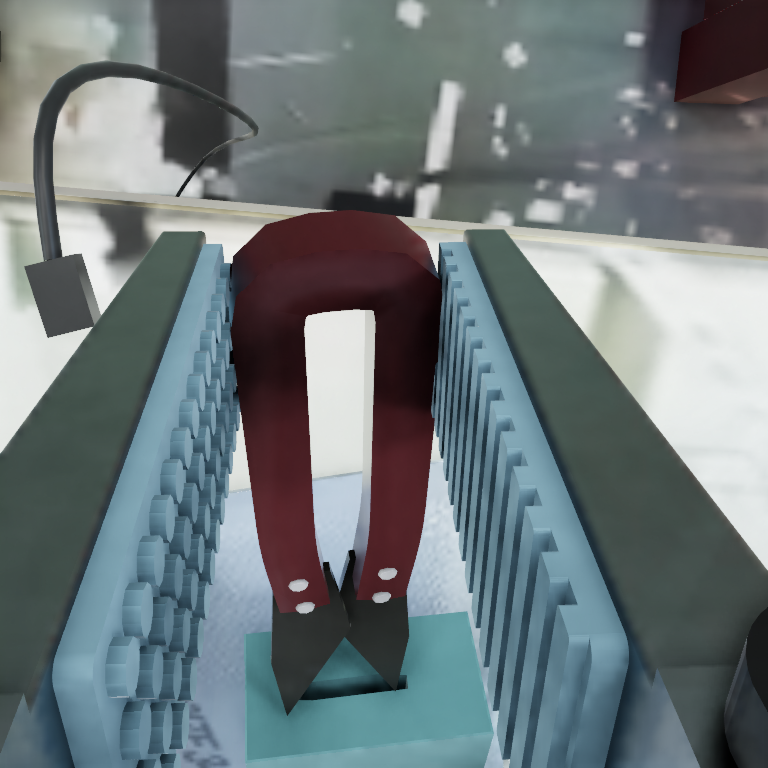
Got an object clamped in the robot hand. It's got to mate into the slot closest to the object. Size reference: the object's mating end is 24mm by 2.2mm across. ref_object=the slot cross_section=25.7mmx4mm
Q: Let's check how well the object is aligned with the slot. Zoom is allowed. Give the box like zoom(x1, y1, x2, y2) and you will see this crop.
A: zoom(120, 378, 510, 768)
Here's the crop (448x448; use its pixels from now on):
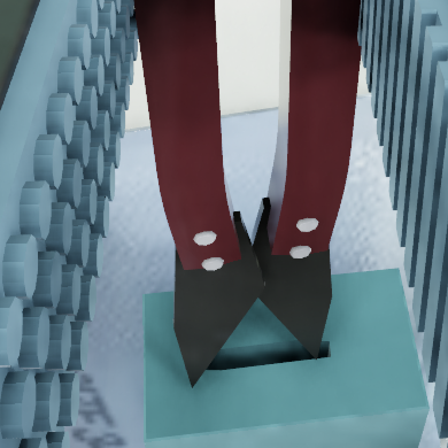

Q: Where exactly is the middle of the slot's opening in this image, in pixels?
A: (258, 355)

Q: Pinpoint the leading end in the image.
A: (254, 369)

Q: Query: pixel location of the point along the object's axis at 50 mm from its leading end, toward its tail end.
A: (251, 208)

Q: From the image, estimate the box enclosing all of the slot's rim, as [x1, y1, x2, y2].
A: [184, 340, 330, 370]

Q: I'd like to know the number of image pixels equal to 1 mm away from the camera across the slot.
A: 5.5

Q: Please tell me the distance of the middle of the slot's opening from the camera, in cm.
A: 17.9 cm

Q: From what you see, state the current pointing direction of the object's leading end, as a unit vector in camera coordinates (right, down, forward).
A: [-0.03, 0.71, 0.70]

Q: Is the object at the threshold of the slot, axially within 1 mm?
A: yes

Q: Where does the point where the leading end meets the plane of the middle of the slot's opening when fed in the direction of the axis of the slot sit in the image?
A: (254, 370)

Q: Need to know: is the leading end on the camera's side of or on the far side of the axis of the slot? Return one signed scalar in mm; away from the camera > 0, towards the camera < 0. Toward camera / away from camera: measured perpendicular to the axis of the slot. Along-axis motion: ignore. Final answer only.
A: -3

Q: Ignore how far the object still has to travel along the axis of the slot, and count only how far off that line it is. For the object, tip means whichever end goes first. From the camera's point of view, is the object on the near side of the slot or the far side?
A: The near side.

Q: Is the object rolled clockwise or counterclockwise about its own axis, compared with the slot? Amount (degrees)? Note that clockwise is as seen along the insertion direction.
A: counterclockwise, 7°

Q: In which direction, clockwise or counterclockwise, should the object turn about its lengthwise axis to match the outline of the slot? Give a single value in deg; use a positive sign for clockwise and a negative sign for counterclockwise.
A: 7

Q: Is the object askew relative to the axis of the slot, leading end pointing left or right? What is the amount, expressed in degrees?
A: 0°

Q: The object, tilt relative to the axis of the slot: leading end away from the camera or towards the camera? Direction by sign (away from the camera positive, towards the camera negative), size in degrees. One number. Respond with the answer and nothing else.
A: 0
